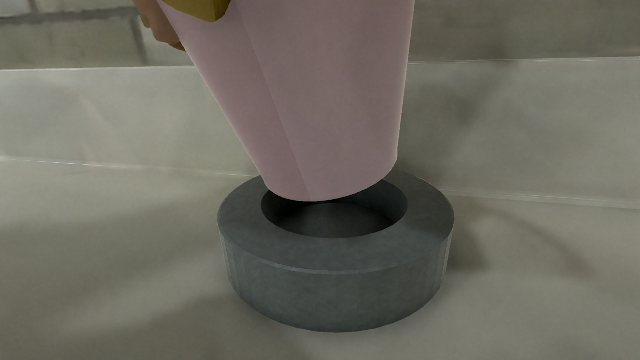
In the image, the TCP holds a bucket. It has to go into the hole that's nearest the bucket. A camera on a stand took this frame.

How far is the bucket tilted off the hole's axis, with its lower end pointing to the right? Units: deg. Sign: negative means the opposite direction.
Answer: +10
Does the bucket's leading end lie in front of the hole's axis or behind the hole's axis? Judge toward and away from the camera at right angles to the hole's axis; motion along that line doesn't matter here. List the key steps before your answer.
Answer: Lower end at [328, 161], hole at [333, 197]
Gap along the axis ≈ 20.0 mm
Pushed straight in, it lands at [329, 195]
Its miss has a component of 1.9 px away from the viewer
Scale that way ≈ 0.8 px/mm
Offset = 1.9 / 0.8 = 2.4 mm
Final answer: behind
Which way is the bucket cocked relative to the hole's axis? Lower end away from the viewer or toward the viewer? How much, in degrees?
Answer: away, 9°
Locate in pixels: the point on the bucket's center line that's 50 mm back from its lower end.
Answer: [307, 61]
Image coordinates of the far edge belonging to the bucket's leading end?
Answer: [327, 134]
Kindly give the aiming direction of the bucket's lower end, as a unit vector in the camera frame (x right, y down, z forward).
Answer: [0.20, 0.83, 0.52]
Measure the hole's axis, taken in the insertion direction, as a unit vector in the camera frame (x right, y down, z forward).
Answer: [0.03, 0.92, 0.39]
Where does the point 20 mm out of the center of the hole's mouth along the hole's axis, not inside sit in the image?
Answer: [332, 162]
